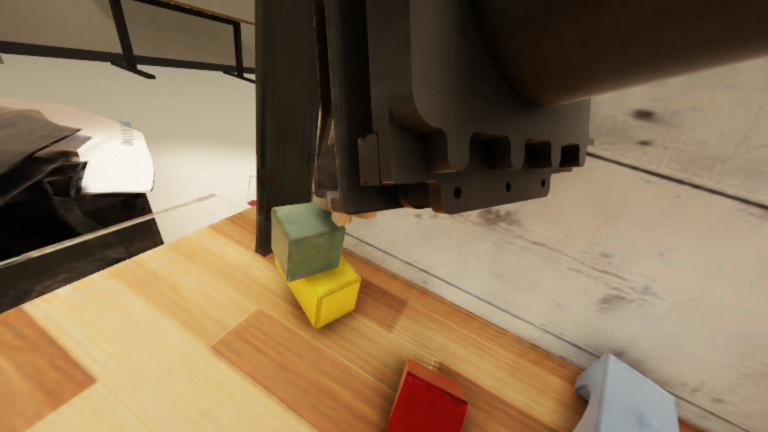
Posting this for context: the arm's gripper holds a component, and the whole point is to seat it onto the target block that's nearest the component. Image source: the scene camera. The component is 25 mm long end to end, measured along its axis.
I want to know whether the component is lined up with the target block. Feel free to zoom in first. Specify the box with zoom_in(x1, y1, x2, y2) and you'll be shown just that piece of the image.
zoom_in(260, 100, 470, 310)
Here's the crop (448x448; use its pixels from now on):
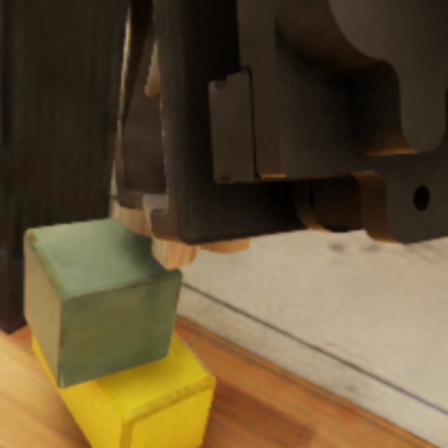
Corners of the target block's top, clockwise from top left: (23, 227), (135, 213), (185, 272), (63, 298)

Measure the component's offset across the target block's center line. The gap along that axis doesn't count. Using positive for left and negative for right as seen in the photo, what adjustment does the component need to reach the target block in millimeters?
+19.0 mm

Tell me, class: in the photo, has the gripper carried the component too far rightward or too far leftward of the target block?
It has carried it too far rightward.

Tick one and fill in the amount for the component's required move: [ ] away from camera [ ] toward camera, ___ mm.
Toward camera, 4.9 mm

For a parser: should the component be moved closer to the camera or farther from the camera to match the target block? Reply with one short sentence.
It should be moved closer to the camera.
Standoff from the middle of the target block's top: 4.3 mm

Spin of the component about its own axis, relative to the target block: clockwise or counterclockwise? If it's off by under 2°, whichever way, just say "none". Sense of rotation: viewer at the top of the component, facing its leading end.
Counterclockwise

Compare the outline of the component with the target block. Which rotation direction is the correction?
Clockwise
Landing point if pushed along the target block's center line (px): (181, 248)
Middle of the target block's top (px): (104, 249)
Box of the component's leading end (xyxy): [116, 204, 249, 271]
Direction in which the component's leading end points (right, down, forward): [-0.22, 0.83, 0.51]
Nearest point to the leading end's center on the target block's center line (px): (105, 235)

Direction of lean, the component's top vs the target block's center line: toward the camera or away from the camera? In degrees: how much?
0°
